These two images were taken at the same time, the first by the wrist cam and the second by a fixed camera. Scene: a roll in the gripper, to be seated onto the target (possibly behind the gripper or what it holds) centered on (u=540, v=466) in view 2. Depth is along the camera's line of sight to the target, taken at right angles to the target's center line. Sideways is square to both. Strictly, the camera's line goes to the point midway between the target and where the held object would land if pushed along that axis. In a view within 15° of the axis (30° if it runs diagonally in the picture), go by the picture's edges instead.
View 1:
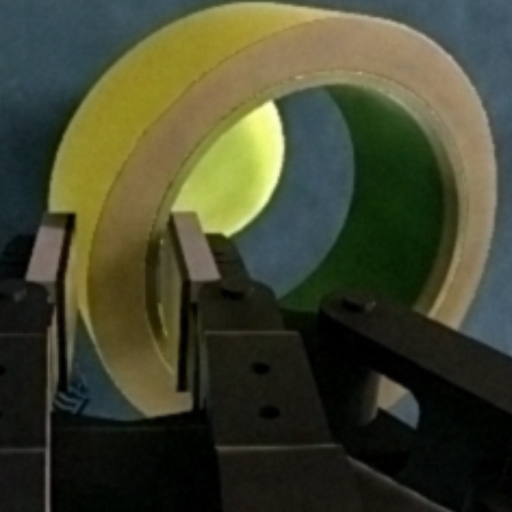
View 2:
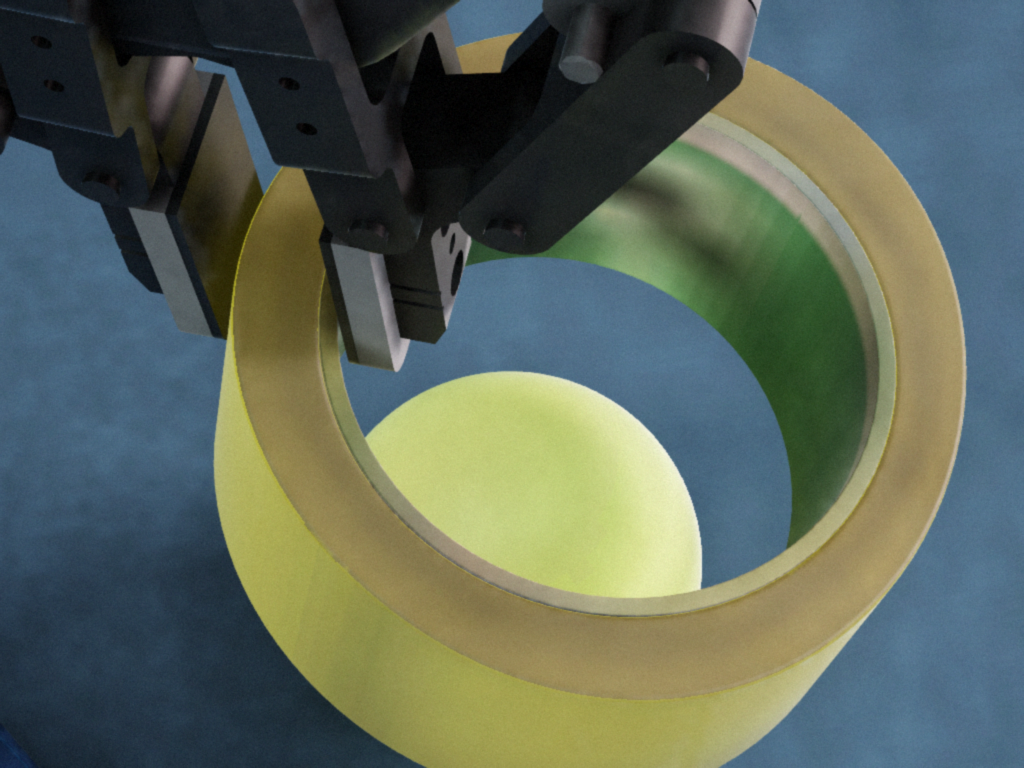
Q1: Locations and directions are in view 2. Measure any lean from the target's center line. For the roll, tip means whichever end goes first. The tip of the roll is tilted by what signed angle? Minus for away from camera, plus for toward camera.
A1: -8°
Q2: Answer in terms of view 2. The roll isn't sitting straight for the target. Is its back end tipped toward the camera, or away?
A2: Toward
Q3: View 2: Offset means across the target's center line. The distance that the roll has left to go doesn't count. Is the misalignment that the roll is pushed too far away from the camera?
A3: No
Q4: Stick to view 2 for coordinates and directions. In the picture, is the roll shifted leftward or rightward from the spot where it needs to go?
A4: It's shifted rightward.
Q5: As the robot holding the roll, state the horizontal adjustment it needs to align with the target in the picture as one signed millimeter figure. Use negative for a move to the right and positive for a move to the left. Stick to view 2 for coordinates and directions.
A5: +2 mm
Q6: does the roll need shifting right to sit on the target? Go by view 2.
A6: no
